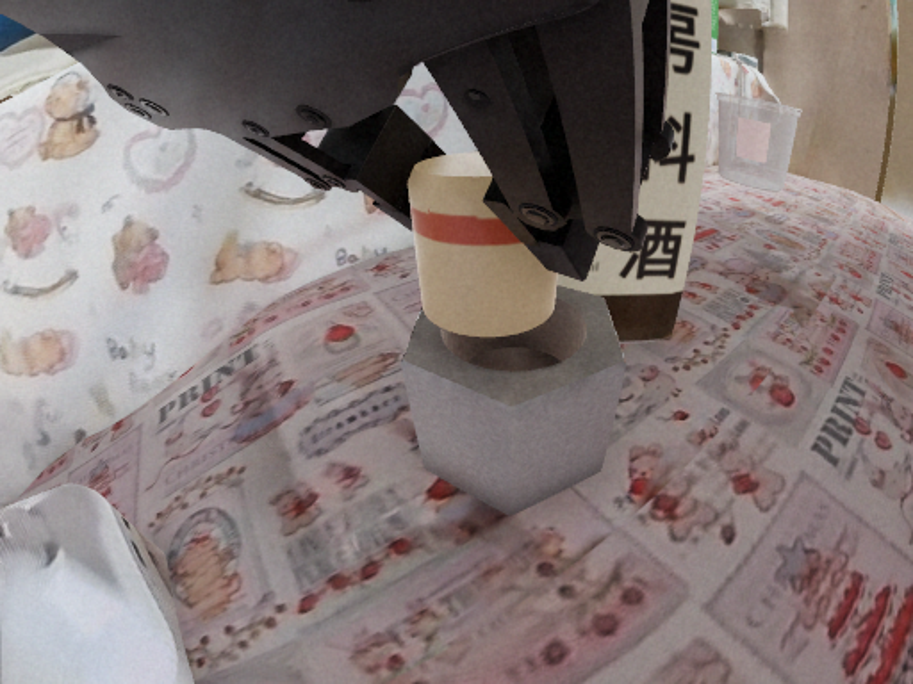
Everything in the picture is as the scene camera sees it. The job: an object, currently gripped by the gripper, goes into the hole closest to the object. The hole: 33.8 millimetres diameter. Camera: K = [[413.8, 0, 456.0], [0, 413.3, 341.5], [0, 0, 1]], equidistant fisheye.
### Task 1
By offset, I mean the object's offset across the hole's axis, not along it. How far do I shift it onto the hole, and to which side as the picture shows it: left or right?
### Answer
5.6 mm to the right

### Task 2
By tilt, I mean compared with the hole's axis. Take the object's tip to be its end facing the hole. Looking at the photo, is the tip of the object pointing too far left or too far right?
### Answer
It's pointing too far left.
